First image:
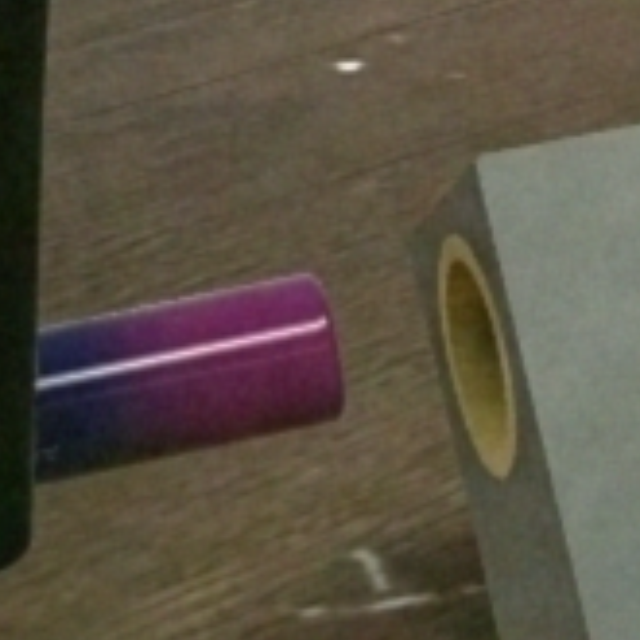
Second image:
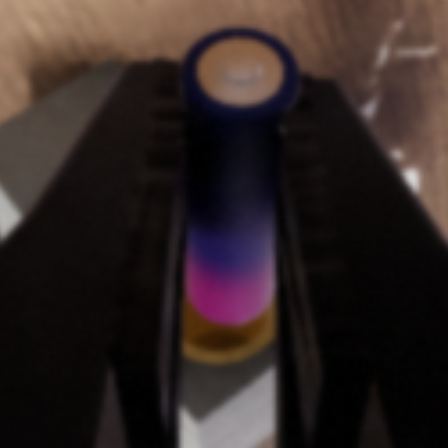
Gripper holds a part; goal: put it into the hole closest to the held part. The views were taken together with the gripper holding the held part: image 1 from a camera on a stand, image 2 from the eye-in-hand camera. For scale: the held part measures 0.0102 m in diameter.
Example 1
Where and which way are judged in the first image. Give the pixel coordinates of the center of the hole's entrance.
[475, 356]

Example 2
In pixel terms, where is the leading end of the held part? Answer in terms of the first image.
[331, 345]

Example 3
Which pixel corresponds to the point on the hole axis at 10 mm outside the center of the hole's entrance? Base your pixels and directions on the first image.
[335, 386]

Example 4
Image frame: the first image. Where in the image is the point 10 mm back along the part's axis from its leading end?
[186, 376]

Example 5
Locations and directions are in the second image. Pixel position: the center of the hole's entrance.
[217, 302]

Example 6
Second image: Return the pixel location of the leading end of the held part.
[230, 288]

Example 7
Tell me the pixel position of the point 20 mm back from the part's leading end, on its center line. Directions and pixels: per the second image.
[233, 206]

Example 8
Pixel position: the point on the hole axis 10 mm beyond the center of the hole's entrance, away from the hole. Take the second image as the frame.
[216, 269]

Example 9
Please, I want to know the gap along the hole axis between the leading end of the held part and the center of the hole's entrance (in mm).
9.7

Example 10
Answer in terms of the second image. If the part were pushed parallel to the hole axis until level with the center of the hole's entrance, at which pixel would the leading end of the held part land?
[230, 318]

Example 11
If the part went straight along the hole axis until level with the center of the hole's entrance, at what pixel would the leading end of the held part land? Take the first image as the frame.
[467, 316]

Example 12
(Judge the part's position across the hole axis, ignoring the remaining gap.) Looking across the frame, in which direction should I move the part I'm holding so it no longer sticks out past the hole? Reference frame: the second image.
To the left.

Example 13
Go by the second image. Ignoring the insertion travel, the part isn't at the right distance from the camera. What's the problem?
It's too close to the camera.

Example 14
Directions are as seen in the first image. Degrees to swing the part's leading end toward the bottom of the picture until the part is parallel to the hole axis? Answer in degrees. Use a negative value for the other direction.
0

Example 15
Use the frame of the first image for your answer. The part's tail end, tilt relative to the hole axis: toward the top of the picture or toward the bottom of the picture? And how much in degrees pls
0 deg
